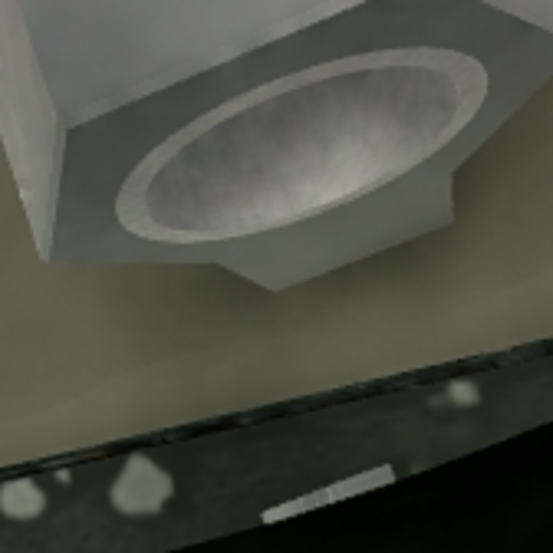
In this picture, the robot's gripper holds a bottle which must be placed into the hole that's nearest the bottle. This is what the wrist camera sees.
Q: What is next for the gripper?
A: Move the bottle 7.0 mm right and 14.1 mm toward the camera. Then guide it straight in.

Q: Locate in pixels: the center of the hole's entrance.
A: (303, 159)

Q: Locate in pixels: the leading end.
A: (325, 489)

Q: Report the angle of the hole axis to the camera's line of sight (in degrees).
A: 70°

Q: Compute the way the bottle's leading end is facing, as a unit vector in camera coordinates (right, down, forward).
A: [-0.36, -0.93, 0.08]

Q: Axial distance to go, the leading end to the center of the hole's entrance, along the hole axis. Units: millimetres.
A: 23.0 mm

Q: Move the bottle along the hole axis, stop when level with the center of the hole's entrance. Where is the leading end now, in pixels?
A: (239, 243)

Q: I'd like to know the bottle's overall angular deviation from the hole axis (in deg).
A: 2°
